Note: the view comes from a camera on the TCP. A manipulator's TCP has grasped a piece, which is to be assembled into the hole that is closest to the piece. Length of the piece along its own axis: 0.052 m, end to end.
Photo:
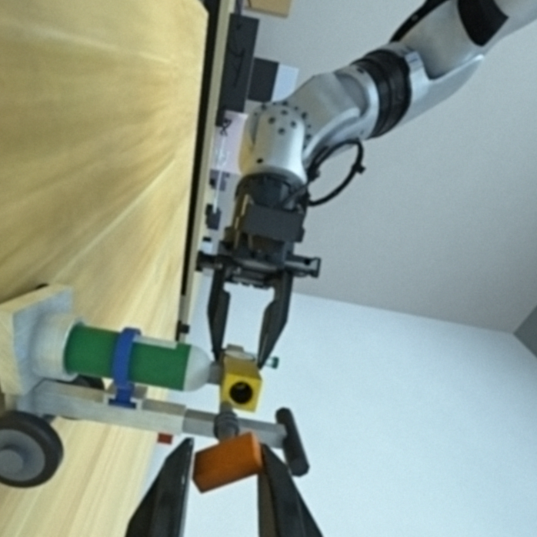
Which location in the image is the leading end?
(225, 402)
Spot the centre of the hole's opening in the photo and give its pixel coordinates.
(241, 393)
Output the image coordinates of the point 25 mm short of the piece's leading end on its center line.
(226, 432)
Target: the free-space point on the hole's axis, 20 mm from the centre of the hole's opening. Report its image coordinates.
(243, 406)
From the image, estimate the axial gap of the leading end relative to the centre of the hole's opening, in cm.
1.35
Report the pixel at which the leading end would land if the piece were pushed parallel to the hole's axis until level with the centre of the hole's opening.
(225, 393)
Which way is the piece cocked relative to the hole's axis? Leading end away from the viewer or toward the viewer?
Toward
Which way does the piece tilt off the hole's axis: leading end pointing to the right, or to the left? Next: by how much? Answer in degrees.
1 degree right
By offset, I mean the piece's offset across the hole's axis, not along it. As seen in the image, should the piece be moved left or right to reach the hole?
Right
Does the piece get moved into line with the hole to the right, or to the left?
right
